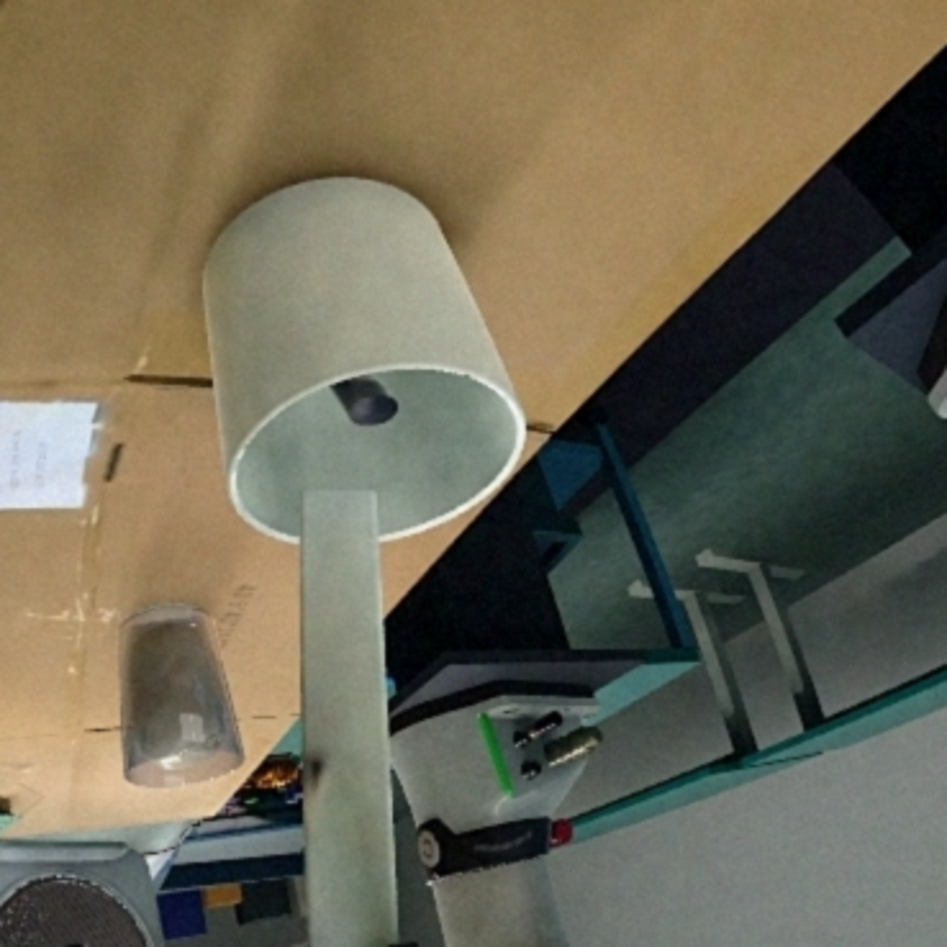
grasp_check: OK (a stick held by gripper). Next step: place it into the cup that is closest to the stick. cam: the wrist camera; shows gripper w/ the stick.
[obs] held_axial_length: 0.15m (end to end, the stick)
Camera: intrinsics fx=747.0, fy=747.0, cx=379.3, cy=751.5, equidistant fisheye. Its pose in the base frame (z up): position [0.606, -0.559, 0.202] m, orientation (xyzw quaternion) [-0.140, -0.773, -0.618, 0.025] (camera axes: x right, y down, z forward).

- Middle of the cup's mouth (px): (380, 469)
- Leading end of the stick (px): (337, 493)
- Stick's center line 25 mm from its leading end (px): (338, 575)
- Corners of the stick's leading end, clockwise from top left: (299, 491), (375, 487), (376, 495), (300, 499)
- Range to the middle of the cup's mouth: 20.7 cm
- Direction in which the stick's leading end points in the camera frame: [-0.04, -0.97, 0.24]
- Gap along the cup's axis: 6 mm
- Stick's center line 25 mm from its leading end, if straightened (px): (356, 573)

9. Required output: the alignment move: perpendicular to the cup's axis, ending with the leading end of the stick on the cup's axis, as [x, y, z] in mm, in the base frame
[-12.4, 3.4, 0.0]

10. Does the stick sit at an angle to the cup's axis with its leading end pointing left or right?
Right

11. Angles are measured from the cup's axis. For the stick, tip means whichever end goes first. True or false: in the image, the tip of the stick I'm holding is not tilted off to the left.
True

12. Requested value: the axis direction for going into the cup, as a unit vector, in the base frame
[0.00, 0.00, -1.00]

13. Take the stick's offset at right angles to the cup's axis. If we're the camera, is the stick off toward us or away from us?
toward us

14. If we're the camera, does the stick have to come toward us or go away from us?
away from us

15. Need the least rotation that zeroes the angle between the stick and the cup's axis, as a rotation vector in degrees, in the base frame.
[-2, -10, 0]

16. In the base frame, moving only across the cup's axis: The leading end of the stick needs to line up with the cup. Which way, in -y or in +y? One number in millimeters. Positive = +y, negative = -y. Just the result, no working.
3
